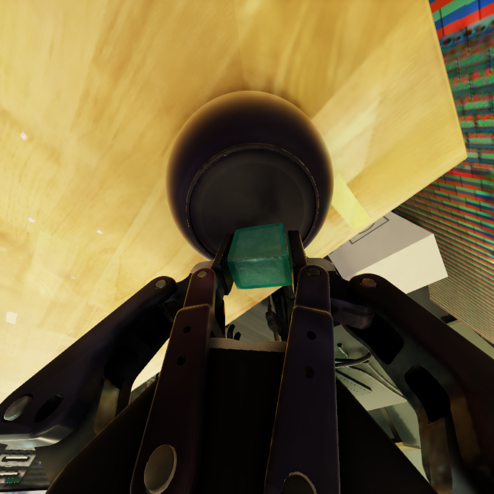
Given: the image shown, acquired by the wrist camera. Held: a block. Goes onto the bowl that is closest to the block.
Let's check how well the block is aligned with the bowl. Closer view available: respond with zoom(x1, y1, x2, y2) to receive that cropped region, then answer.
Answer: zoom(100, 70, 350, 320)
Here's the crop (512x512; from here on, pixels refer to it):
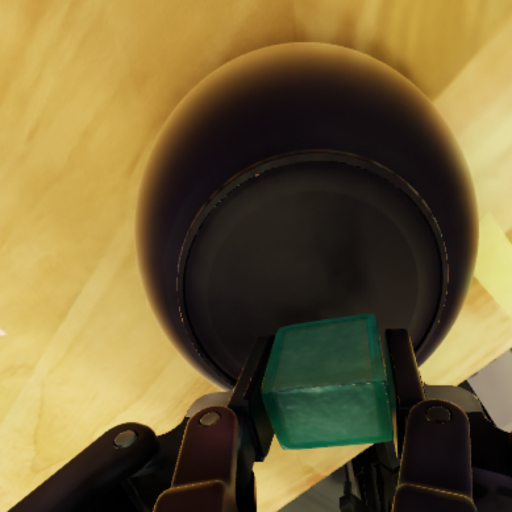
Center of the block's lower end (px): (332, 349)
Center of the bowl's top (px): (313, 306)
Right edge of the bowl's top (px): (441, 279)
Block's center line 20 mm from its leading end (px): (330, 385)
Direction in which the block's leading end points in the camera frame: [0.10, -0.58, 0.80]
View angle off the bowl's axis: 26.1°
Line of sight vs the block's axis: 33.6°
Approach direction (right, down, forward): [-0.05, -0.57, 0.82]
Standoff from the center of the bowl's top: 0.022 m
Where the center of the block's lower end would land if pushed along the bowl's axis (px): (325, 319)
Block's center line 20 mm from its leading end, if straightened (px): (339, 384)
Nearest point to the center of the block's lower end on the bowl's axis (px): (318, 334)

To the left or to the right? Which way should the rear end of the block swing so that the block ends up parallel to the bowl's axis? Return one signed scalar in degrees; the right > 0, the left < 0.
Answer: 8.6

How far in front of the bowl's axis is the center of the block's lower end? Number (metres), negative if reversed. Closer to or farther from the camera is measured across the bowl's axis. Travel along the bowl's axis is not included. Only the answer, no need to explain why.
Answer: -0.007

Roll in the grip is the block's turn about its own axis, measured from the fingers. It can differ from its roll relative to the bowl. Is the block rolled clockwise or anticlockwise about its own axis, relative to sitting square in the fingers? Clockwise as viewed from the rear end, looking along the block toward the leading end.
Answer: Anticlockwise
